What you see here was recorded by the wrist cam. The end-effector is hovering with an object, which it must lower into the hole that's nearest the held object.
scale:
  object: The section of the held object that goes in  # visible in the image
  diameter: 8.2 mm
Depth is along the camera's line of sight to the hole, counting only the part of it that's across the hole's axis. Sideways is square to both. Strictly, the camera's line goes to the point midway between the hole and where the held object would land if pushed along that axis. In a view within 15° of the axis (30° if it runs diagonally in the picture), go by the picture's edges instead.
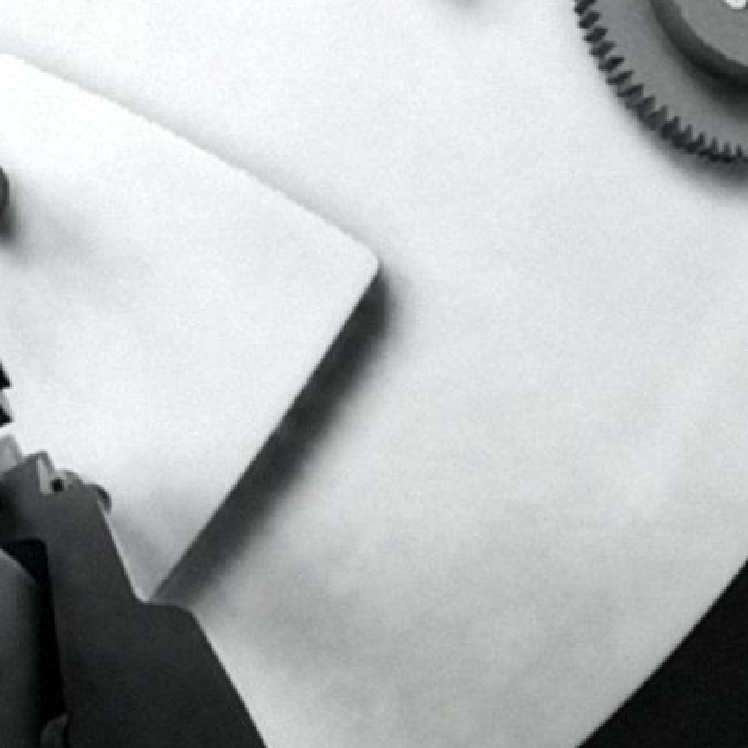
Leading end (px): (66, 485)
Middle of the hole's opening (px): (91, 503)
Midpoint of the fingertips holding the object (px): (21, 538)
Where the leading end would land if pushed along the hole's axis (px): (69, 483)

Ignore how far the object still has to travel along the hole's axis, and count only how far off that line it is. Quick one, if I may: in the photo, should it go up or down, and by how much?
Down, 6.3 mm

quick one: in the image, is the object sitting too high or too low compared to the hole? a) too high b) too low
a

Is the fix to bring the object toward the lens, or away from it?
Toward the lens, 1.7 mm.

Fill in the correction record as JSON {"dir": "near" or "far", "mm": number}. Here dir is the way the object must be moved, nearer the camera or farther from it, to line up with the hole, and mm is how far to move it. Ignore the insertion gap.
{"dir": "near", "mm": 1.7}
